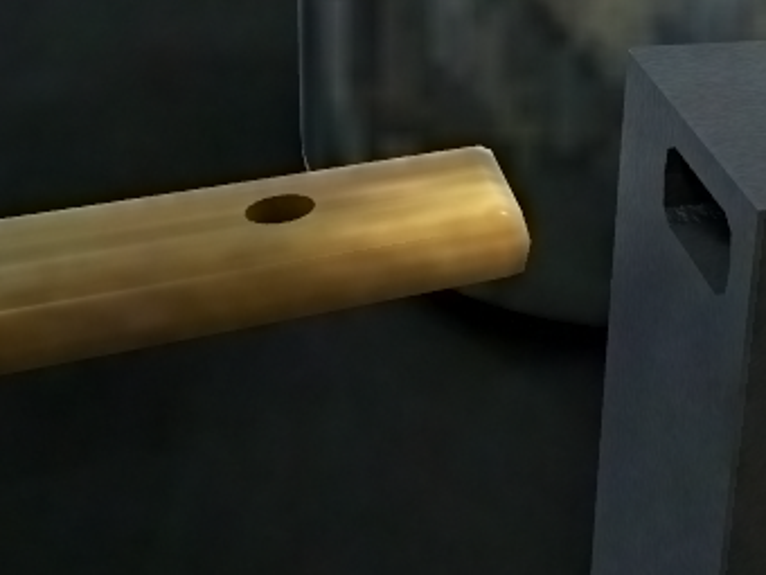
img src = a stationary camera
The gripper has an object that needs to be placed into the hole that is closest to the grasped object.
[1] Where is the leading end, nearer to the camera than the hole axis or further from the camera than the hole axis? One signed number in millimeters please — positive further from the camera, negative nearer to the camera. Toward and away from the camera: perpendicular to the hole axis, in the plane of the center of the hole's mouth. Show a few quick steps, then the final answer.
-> Leading end at [513, 204], hole at [695, 218]
Gap along the axis ≈ 16.4 mm
Pushed straight in, it lands at [673, 187]
Its miss has a component of 19.1 px further from the camera
Scale that way ≈ 3.06 px/mm
Offset = 19.1 / 3.06 = 6.2 mm
Answer: 6.2
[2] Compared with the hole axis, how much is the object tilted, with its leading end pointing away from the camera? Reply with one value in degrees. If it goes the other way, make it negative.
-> -2
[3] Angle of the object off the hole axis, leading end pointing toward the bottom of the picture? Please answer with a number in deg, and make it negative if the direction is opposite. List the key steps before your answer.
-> Leading end at [513, 204]
30 mm back along its center line: [155, 263]
If it were straight, that would be at [153, 243]
The difference has a component of 20.0 px toward the bottom of the picture
At about 11.44 px/mm, that's 20.0 / 11.44 = 1.7 mm
Its tail end leans asin(1.7 / 30) = 3° that way, so its leading end points toward the top of the picture
Answer: -3
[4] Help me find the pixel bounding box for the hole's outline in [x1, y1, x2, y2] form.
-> [663, 147, 730, 295]
